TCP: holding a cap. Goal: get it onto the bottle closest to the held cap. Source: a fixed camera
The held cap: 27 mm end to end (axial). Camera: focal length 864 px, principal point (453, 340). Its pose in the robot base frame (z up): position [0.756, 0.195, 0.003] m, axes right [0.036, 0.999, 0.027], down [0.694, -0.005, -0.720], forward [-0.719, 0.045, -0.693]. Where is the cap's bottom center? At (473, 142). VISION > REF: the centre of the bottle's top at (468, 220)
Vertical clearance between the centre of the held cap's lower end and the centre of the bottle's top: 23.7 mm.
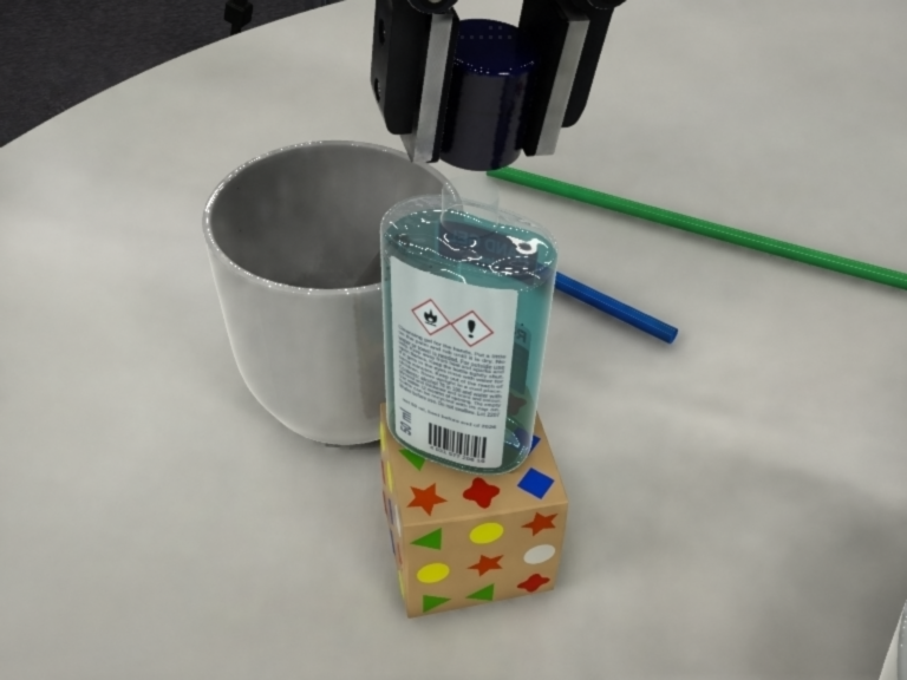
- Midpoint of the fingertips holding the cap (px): (473, 132)
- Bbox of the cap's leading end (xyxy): [425, 115, 521, 172]
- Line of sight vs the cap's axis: 55.9°
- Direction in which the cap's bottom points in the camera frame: [-0.11, 0.67, 0.73]
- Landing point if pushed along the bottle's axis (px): (469, 221)
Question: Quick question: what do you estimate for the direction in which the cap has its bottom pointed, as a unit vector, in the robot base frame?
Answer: [-0.06, -0.08, -0.99]
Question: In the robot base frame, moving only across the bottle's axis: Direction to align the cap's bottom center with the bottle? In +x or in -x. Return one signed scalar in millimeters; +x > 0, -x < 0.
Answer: -0.2
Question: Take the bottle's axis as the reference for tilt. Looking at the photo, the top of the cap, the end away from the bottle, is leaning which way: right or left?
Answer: right
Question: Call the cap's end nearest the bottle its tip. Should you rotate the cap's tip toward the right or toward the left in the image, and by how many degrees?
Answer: Toward the right, 5.1°
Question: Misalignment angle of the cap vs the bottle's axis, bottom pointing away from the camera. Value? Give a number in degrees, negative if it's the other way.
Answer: 3.3
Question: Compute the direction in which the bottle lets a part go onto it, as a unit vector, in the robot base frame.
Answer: [0.00, 0.00, -1.00]
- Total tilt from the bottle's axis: 6.1°
